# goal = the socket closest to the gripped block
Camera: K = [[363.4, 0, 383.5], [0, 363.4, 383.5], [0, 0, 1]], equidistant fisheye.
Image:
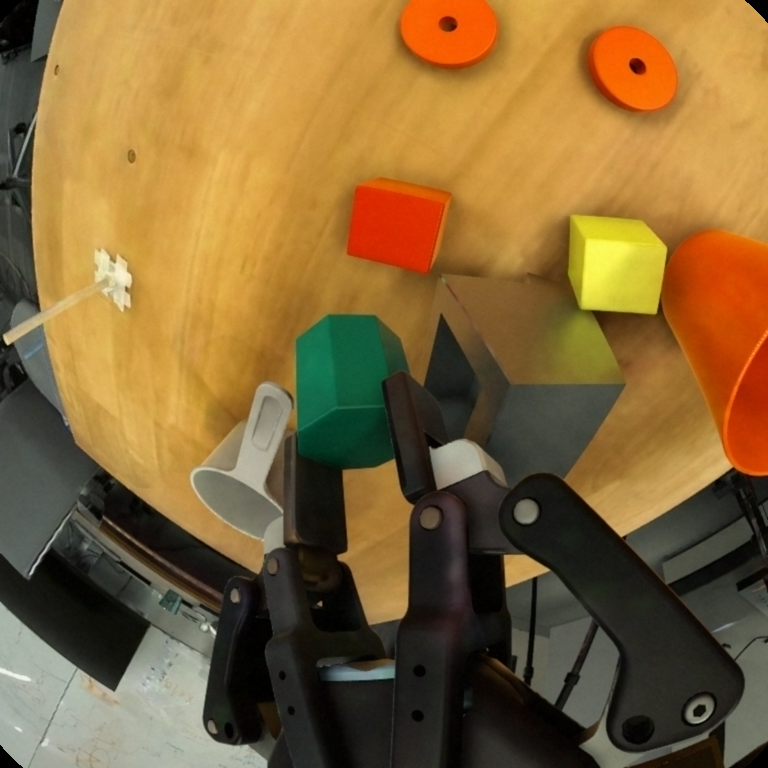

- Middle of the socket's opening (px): (444, 393)
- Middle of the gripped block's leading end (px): (406, 392)
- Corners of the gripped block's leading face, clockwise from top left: (401, 334), (426, 423), (412, 453), (391, 368)
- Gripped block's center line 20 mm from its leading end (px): (348, 393)
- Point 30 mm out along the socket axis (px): (358, 394)
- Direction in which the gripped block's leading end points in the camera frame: [0.97, -0.02, 0.24]
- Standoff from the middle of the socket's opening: 13.1 mm
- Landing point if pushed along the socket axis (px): (442, 391)
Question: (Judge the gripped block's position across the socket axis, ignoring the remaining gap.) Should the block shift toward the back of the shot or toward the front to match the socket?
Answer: Toward the front
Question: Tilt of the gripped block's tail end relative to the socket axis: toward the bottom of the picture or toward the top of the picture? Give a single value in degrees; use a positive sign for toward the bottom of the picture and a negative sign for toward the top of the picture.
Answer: +1
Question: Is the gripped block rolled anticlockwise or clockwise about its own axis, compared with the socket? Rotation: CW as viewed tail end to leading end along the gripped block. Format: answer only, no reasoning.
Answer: Clockwise
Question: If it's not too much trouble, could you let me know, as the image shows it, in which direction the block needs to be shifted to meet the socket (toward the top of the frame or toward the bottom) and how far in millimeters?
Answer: Toward the bottom of the frame, 0.6 mm
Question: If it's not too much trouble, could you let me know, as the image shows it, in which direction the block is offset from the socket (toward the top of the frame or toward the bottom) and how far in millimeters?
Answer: Toward the top of the frame, 0.6 mm
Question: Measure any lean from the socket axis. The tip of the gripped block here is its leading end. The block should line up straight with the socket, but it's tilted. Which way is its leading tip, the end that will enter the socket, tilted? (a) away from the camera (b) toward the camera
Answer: a
